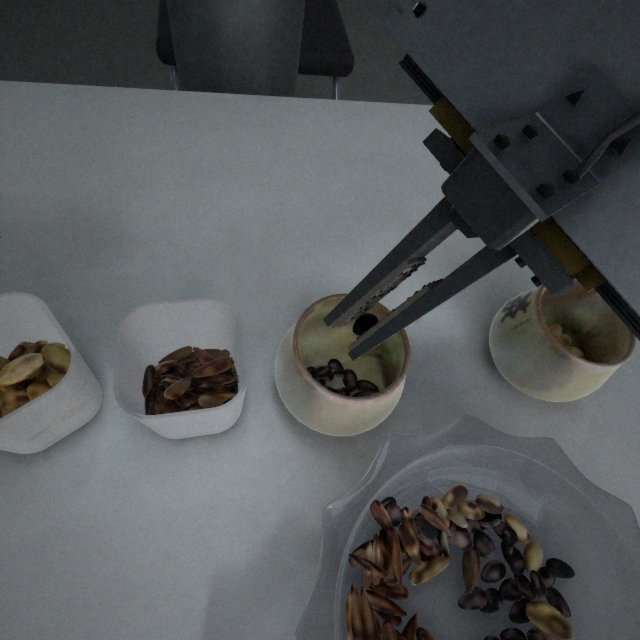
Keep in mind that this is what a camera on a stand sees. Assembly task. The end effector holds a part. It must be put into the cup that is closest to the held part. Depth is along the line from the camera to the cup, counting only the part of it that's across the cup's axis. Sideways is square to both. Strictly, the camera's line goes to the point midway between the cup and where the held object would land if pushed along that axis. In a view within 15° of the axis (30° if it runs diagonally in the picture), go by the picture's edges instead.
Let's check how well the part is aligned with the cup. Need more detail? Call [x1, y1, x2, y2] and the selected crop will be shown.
[170, 240, 400, 470]
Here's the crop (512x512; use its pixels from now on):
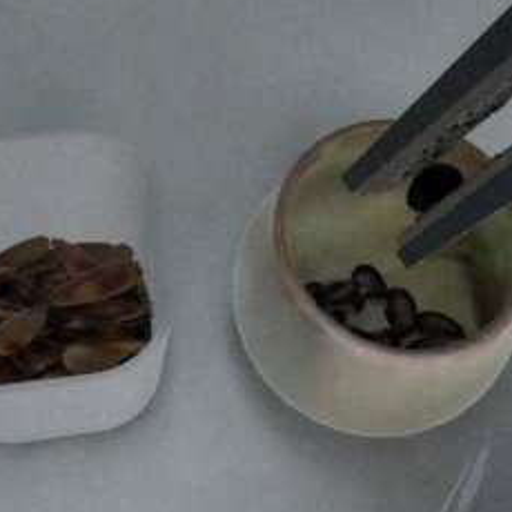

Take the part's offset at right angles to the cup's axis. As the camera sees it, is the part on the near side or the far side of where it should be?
the near side

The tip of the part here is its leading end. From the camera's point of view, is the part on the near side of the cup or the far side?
The near side.

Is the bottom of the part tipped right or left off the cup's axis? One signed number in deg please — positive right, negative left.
-3.1

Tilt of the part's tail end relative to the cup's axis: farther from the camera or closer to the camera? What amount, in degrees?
Closer, 5.0 deg

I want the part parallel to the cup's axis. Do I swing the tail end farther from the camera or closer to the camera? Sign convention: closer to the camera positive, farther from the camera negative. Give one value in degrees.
-5.0

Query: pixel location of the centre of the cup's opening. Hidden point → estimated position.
(407, 230)

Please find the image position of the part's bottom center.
(433, 191)

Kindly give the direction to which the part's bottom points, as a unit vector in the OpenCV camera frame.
[-0.16, 0.38, 0.91]

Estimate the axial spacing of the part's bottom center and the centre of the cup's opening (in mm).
25.7 mm

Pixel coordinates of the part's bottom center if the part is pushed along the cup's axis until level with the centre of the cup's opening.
(407, 239)

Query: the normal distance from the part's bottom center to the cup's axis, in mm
2.4 mm
